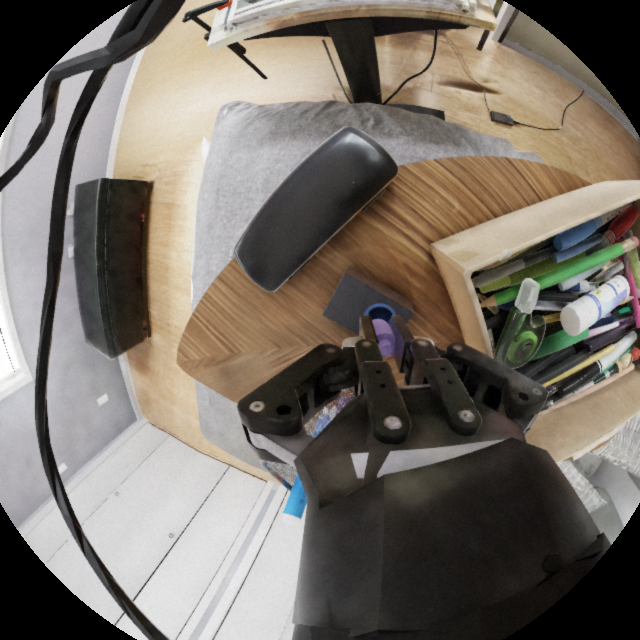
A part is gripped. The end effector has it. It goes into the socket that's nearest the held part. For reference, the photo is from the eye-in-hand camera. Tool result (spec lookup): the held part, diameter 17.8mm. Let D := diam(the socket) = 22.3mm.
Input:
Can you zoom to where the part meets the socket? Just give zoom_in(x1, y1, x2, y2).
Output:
zoom_in(330, 270, 430, 370)
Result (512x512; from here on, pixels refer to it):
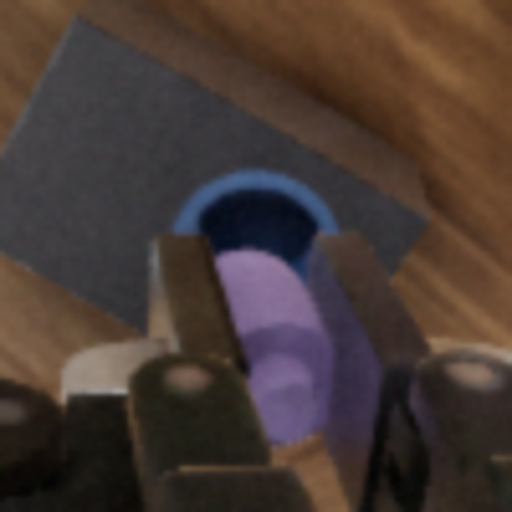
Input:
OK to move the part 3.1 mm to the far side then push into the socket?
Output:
No. Swing the part's rear end 12° left, pivoting on its leading end. Then make that move, and slide it straight in.
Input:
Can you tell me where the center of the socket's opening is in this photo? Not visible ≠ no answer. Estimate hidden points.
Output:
(255, 253)
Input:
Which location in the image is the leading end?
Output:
(243, 304)
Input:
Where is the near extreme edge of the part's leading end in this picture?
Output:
(249, 247)
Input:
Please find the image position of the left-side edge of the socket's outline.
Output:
(186, 246)
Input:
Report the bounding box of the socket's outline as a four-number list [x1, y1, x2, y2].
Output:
[186, 187, 325, 316]
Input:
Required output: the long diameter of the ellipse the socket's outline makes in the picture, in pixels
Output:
139
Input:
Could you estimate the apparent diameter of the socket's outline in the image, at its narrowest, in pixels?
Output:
128
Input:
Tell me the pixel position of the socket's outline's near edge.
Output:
(262, 187)
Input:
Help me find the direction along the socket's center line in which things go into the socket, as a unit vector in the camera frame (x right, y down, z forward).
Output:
[0.25, -0.37, 0.89]
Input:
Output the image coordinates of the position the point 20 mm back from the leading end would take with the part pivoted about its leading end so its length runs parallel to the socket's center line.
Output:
(235, 369)
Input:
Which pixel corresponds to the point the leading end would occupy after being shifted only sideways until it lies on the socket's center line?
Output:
(248, 324)
